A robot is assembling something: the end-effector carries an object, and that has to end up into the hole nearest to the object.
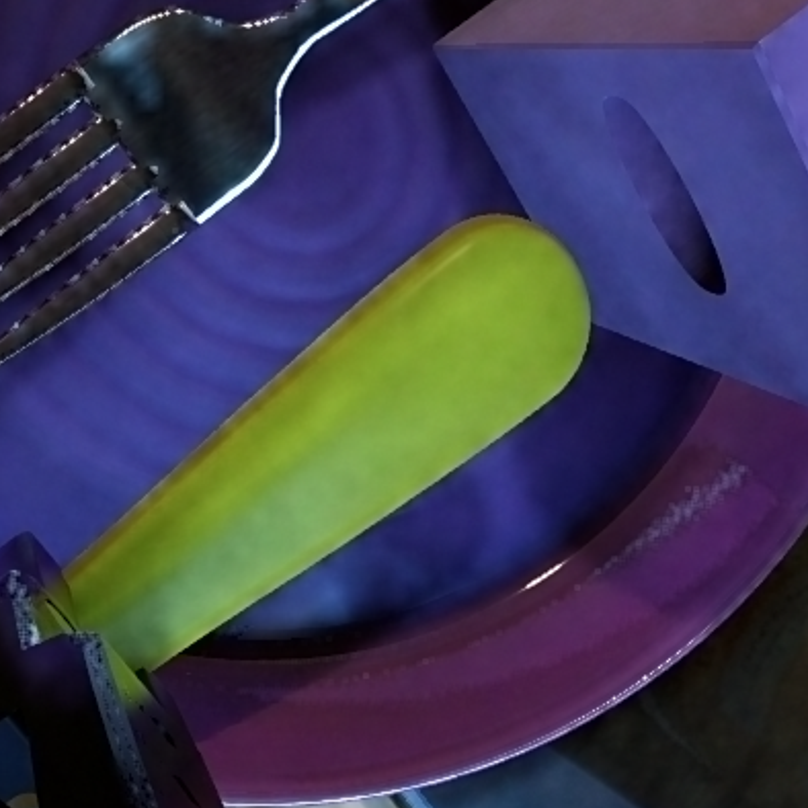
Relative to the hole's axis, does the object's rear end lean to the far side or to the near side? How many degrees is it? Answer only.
0 degrees
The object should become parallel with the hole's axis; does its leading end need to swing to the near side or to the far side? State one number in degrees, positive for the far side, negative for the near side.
0
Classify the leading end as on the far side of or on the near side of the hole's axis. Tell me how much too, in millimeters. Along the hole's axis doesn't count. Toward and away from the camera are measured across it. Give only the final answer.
1.8 mm to the near side
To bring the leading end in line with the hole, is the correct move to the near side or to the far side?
Far side
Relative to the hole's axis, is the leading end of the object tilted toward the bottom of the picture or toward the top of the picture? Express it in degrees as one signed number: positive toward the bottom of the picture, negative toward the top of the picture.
-1
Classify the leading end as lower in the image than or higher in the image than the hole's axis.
Higher
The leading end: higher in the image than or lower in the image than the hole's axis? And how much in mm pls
0.8 mm higher
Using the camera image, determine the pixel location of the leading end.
(572, 260)
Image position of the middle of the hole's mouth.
(665, 198)
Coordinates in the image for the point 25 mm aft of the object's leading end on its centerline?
(397, 394)
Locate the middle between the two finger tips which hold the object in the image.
(22, 675)
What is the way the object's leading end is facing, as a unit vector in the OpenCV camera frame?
[0.78, -0.61, 0.11]
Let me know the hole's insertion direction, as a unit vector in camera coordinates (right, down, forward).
[0.79, -0.60, 0.12]
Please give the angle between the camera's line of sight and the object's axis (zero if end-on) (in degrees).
73
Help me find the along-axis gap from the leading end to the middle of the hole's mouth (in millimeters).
13.7
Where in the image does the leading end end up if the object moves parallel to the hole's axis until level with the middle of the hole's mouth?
(666, 189)
